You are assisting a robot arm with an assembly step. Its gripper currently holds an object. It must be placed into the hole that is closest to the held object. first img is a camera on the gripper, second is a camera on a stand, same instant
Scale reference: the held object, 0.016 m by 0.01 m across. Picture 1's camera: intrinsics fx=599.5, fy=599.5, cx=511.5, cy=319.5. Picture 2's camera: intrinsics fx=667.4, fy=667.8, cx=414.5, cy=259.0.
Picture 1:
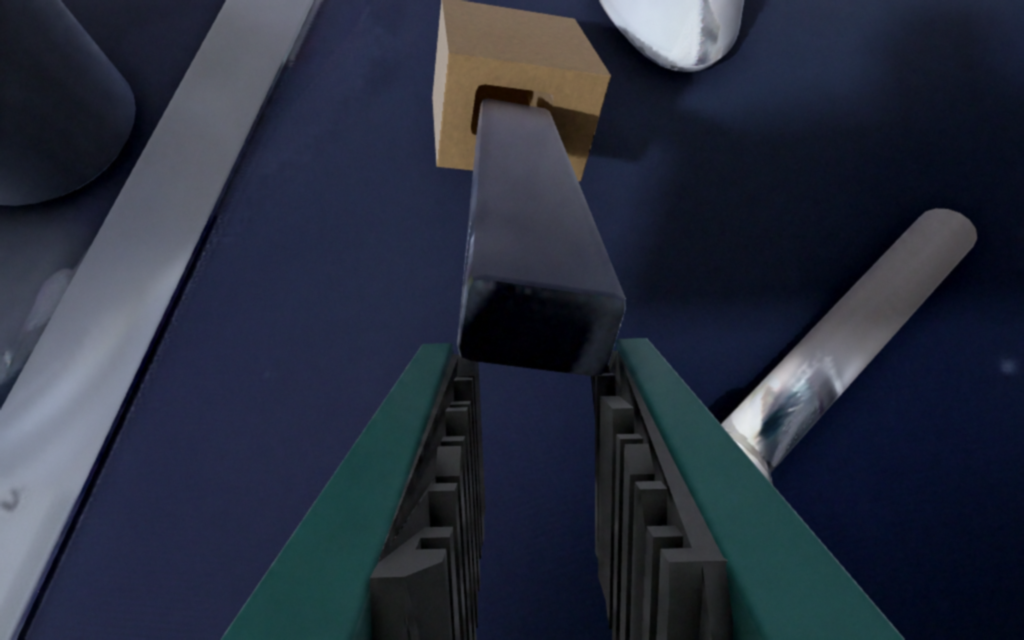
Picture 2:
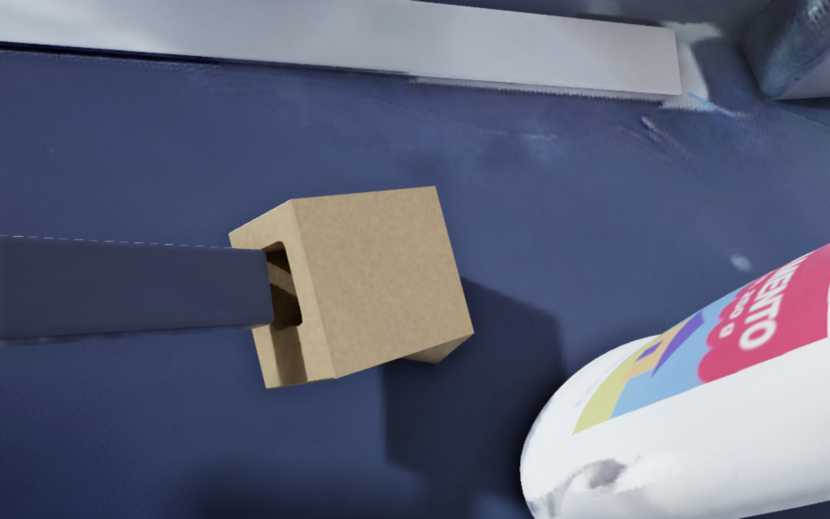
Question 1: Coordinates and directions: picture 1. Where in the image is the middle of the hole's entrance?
x=511, y=114

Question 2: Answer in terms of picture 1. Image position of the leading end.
x=513, y=125

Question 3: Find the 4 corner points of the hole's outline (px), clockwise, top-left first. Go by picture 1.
x=476, y=83, x=555, y=93, x=544, y=143, x=469, y=134

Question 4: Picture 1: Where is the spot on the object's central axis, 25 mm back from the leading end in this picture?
x=516, y=154

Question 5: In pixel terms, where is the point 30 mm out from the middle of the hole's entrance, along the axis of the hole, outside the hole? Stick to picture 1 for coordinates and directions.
x=529, y=178

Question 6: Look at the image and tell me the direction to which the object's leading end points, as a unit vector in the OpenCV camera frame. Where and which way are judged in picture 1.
[-0.03, -0.51, 0.86]

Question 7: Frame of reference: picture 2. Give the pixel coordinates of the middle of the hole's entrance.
x=278, y=287

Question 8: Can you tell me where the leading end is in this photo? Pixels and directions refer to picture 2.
x=256, y=289

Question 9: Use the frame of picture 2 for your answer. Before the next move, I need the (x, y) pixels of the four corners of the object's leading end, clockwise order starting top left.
x=236, y=258, x=267, y=247, x=277, y=323, x=245, y=331

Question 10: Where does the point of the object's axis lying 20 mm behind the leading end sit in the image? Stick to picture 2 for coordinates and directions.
x=172, y=290

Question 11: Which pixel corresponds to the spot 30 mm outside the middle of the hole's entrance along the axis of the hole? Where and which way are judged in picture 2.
x=140, y=314

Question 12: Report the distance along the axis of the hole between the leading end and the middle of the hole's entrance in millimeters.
5.2 mm

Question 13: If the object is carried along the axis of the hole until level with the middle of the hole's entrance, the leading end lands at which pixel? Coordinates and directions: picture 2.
x=277, y=285

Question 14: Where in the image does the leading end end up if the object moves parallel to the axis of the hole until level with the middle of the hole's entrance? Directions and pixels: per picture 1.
x=510, y=115

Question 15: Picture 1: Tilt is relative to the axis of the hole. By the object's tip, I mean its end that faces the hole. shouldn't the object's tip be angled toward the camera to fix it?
yes

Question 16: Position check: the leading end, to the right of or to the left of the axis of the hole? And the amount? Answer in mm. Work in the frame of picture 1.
0.4 mm left

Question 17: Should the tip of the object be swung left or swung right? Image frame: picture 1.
It should be swung left.

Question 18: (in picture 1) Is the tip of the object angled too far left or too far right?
Too far right

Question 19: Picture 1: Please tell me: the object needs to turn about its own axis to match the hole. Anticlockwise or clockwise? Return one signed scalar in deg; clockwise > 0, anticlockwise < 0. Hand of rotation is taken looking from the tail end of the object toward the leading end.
-1

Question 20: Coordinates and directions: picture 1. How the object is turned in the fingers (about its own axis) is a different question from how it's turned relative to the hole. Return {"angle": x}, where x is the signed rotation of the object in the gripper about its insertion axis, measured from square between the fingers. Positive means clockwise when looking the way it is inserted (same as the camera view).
{"angle": 12}

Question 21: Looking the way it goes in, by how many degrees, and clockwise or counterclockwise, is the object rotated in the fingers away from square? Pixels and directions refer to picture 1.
It's rotated 12° clockwise away from square.
